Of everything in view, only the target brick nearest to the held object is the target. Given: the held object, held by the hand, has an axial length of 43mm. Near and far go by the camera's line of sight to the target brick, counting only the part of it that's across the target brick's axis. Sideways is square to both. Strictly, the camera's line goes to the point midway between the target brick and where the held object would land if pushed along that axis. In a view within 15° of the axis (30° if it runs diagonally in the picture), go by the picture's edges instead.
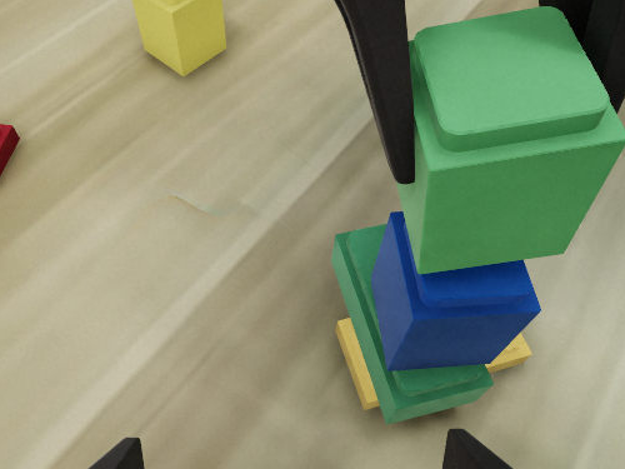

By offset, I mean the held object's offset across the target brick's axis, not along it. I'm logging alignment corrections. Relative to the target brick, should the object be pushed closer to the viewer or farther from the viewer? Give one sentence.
It should be pushed closer to the viewer.
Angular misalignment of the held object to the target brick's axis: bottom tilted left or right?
Right
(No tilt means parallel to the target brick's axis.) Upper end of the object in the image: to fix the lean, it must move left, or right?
right
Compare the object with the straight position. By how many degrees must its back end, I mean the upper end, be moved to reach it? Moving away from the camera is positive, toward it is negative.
+6°
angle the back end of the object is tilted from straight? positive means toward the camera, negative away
+6°
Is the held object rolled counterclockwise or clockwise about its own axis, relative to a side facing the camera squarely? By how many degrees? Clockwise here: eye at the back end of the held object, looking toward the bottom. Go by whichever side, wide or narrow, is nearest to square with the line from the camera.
Counterclockwise, 25°
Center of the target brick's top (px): (467, 249)
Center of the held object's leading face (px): (471, 207)
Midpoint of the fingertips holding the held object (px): (488, 164)
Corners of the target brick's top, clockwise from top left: (404, 208), (504, 203), (536, 293), (426, 300)
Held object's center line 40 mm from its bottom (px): (501, 78)
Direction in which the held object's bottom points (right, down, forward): [0.15, 0.51, 0.85]
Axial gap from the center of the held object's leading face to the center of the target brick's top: 11 mm
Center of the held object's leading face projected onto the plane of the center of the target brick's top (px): (458, 233)
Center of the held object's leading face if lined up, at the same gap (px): (482, 223)
